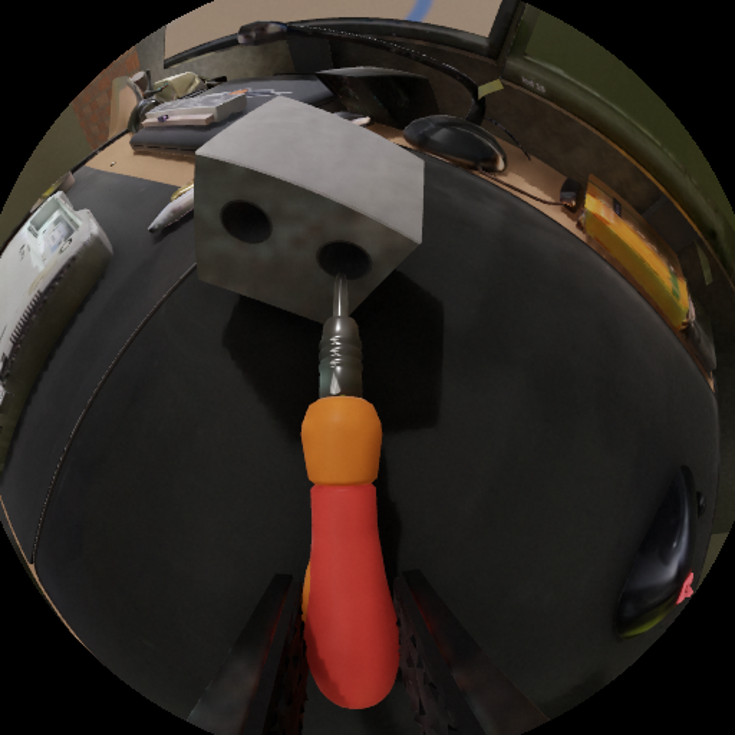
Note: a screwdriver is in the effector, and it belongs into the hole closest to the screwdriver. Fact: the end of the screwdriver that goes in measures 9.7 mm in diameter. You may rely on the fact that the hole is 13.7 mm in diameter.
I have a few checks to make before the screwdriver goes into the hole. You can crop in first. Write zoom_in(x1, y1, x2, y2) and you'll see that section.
zoom_in(200, 170, 420, 390)
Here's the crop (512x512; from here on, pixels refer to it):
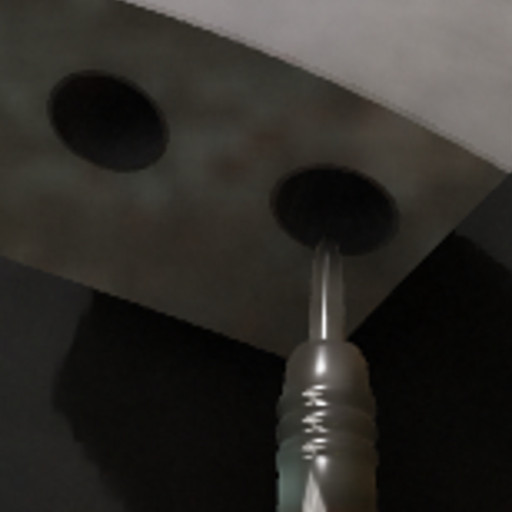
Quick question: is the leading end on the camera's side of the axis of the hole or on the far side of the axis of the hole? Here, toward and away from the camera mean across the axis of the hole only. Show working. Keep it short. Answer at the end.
Leading end at [328, 235], hole at [333, 213]
Gap along the axis ≈ 1.6 mm
Pushed straight in, it lands at [330, 226]
Its miss has a component of 13.3 px away from the camera
Scale that way ≈ 5.74 px/mm
Offset = 13.3 / 5.74 = 2.3 mm
Answer: far side
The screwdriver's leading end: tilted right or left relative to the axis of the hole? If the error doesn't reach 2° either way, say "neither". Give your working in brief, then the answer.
Leading end at [328, 235]
20 mm back along its center line: [326, 390]
If it were straight, that would be at [286, 385]
The difference has a component of 39.9 px right
At about 10.04 px/mm, that's 39.9 / 10.04 = 4.0 mm
Its rear end leans asin(4.0 / 20) = 12° that way, so its leading end points left
Answer: left
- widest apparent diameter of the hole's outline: 121 px
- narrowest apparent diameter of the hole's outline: 81 px
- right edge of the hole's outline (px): [392, 229]
